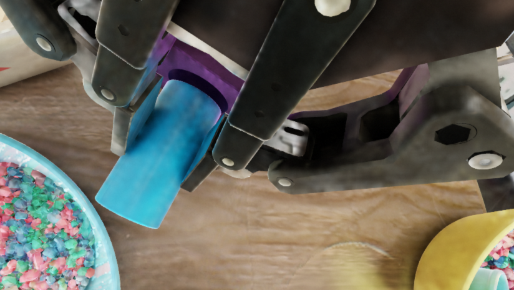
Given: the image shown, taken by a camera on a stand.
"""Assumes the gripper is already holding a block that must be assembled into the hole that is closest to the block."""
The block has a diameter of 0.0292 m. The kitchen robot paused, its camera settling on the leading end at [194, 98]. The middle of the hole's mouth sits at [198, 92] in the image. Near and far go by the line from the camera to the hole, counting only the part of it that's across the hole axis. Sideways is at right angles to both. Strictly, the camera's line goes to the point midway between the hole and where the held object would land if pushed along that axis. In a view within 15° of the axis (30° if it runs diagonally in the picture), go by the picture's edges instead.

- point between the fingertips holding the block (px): [161, 155]
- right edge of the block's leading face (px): [220, 114]
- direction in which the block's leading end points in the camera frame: [0.44, -0.86, 0.24]
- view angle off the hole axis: 67°
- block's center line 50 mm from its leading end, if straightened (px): [137, 191]
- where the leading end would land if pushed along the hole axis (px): [196, 94]
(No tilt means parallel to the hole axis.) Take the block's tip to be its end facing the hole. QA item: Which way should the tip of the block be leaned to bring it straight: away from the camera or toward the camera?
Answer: The tip should be leaned 3° away from the camera.
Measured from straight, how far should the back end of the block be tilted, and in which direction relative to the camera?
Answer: 3°, toward the camera
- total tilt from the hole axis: 3°
